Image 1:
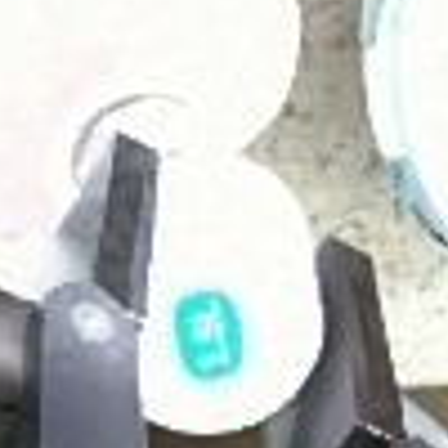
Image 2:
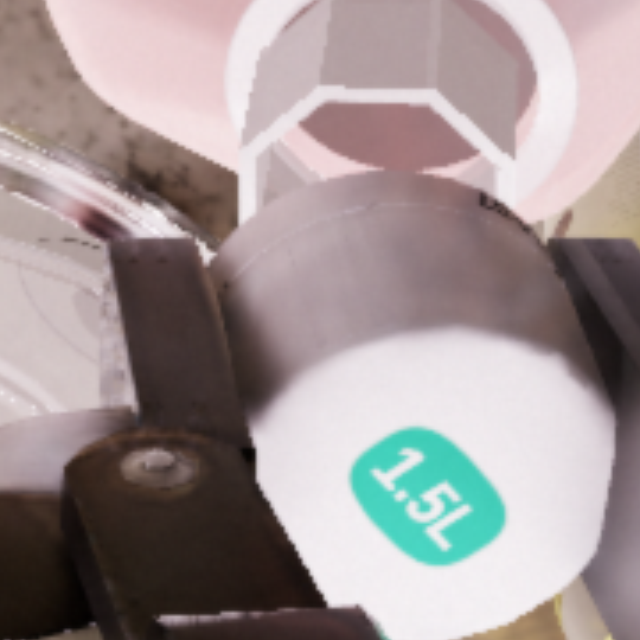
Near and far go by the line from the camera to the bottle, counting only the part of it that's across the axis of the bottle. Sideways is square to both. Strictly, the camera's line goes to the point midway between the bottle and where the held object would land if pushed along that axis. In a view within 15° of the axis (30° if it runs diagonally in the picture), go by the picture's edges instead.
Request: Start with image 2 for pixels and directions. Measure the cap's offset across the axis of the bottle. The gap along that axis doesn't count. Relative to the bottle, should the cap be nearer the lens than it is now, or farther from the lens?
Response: Nearer

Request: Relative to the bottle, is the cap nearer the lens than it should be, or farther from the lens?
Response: Farther

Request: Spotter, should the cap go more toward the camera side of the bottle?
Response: Yes

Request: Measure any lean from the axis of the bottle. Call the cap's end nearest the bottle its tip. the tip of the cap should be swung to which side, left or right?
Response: right

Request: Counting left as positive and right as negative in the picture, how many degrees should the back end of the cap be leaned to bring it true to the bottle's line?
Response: 13°

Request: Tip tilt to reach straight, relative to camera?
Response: 5° toward the camera.

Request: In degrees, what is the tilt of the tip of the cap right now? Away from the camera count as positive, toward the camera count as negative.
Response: +5°

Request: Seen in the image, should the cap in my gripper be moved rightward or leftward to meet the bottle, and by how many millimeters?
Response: Leftward, 1.0 mm

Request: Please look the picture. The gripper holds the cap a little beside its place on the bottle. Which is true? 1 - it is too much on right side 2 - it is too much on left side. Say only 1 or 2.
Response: 1
